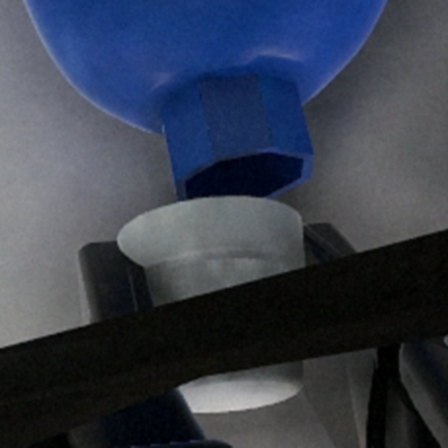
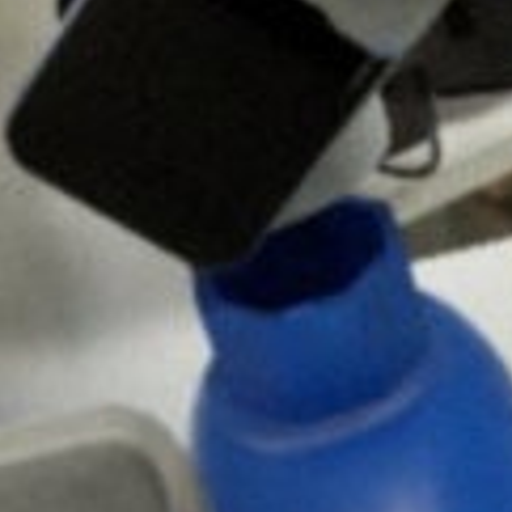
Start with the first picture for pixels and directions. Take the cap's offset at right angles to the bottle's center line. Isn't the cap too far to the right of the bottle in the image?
No

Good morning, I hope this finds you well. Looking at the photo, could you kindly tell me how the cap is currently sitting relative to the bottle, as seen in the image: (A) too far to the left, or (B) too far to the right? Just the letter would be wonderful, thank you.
A

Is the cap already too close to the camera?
No

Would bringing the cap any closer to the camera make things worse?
No

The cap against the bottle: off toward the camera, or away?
away

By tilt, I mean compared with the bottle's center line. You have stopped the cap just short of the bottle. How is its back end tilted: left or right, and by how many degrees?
Left, 3°

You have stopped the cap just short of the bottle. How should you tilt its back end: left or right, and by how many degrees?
Right, 3°

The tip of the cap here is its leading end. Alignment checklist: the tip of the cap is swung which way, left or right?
right
